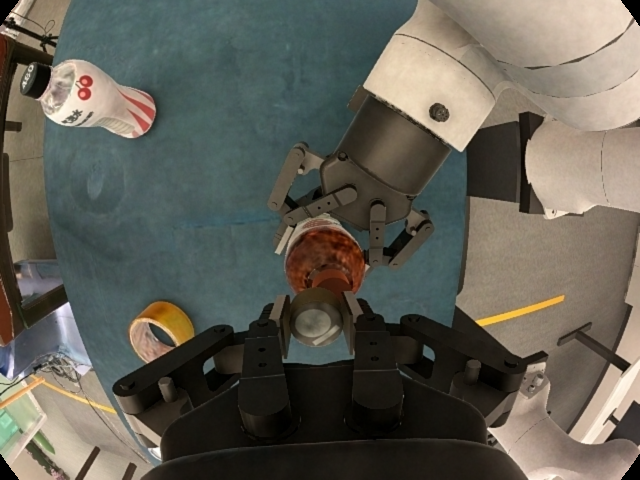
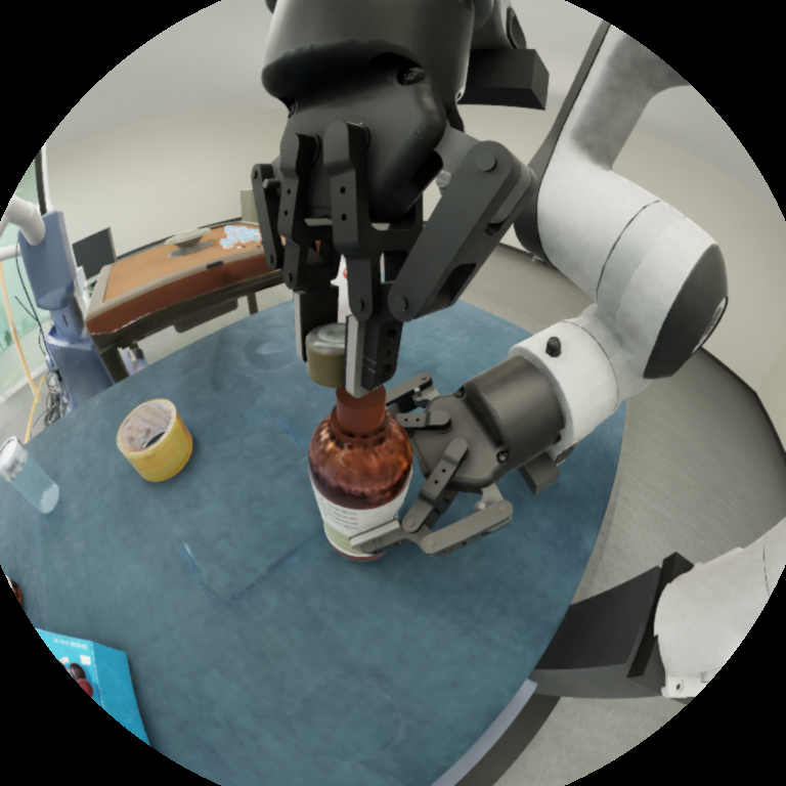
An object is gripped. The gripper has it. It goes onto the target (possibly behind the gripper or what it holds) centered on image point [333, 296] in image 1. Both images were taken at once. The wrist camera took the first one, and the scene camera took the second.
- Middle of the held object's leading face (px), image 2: (338, 368)
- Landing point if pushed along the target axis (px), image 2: (339, 384)
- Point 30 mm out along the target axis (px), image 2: (362, 340)
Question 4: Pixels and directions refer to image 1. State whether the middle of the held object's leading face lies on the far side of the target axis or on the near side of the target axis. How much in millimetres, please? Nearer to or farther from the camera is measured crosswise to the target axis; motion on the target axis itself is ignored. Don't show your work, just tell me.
Far side, 2.2 mm
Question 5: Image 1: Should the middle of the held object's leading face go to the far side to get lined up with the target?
No
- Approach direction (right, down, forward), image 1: [-0.08, -0.21, 0.97]
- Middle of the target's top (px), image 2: (360, 391)
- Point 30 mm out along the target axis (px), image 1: (340, 319)
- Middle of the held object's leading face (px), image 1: (315, 310)
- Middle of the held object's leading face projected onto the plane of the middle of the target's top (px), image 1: (314, 303)
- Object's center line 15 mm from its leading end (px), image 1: (316, 323)
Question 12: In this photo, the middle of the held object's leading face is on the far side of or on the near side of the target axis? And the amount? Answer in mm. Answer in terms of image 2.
Far side, 6.0 mm
